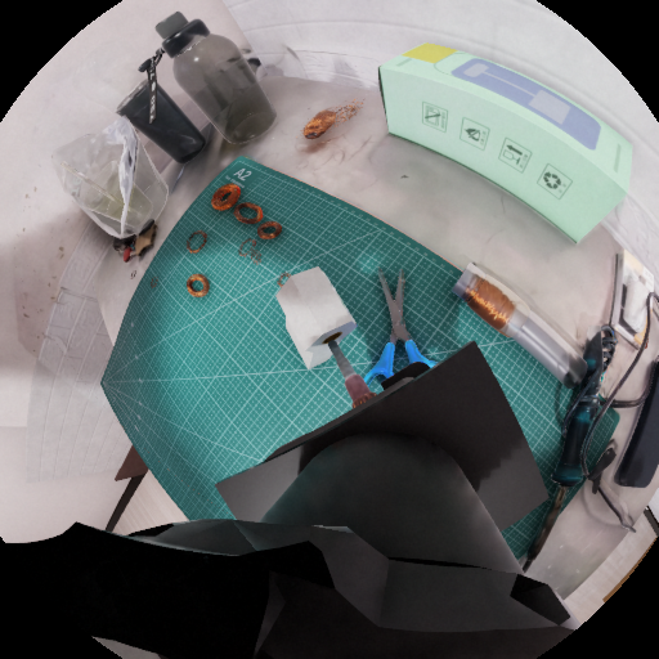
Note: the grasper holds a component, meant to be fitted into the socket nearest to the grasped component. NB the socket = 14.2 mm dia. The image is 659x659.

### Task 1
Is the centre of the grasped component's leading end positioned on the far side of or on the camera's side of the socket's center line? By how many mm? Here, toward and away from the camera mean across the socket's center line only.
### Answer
Hard to tell from this view: somewhere between 5.0 mm to the camera's side and 11.0 mm to the far side. I'd look again from closer, or from another side.
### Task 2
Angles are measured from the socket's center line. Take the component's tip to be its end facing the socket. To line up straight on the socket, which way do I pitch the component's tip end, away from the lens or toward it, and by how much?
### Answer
Toward the lens, 10°
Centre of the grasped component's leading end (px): (331,341)
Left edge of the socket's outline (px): (323,343)
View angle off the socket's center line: 76°
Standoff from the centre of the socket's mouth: 1.9 mm
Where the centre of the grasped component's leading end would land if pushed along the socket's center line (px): (329,339)
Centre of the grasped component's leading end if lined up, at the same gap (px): (333,340)
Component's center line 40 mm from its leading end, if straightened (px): (359,390)
